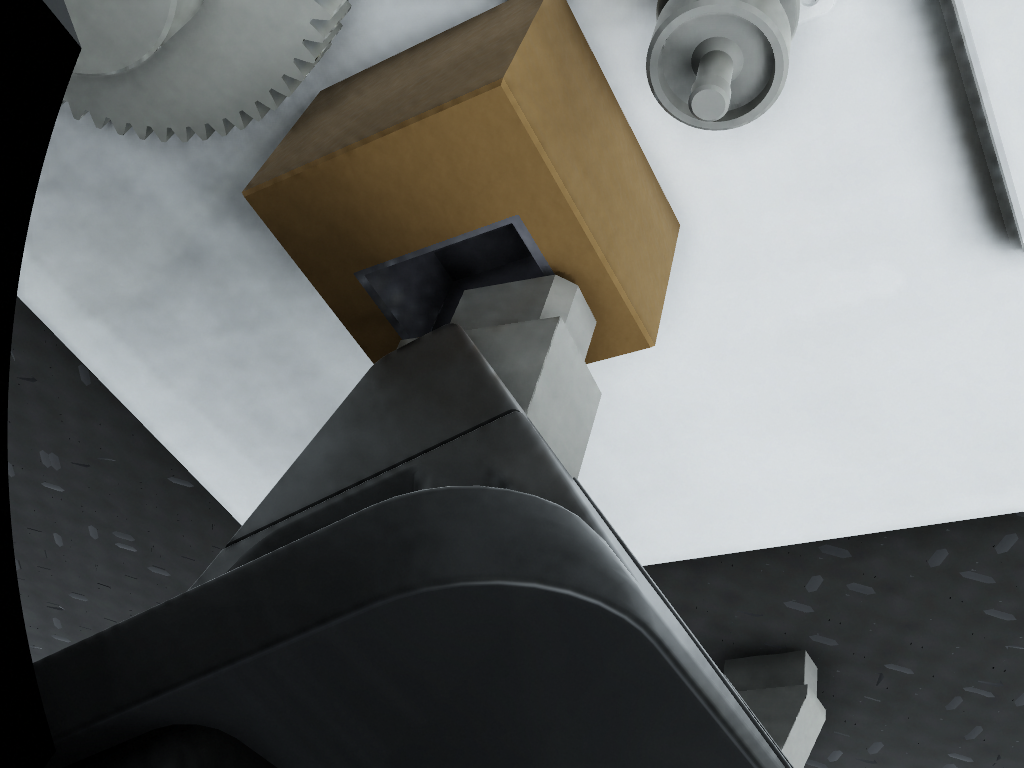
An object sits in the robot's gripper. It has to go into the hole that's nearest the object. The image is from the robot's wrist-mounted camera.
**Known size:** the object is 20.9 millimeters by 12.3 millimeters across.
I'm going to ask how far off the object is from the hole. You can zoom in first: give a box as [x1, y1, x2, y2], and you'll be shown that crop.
[240, 0, 830, 590]
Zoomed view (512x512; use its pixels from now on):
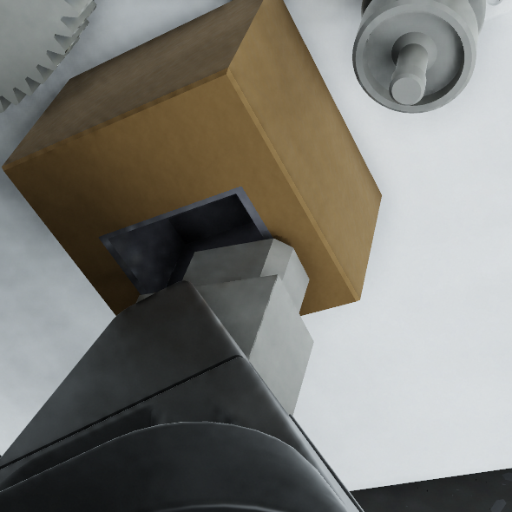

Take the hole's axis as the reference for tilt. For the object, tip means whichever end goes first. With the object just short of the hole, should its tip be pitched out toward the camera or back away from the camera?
Back away from the camera

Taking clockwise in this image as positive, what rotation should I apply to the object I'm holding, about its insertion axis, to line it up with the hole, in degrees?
-6°

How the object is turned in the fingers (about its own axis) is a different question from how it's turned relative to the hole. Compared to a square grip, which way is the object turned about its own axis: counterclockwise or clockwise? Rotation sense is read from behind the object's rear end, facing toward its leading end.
clockwise

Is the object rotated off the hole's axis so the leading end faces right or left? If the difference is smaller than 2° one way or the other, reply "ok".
ok

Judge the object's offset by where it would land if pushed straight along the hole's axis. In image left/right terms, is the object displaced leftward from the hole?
No

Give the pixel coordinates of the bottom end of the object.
[245, 266]

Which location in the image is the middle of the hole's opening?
[193, 253]

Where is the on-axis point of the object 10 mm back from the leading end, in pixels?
[225, 317]

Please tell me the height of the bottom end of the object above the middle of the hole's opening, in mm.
0.9 mm

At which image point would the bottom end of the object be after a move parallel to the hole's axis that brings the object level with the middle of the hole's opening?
[246, 262]
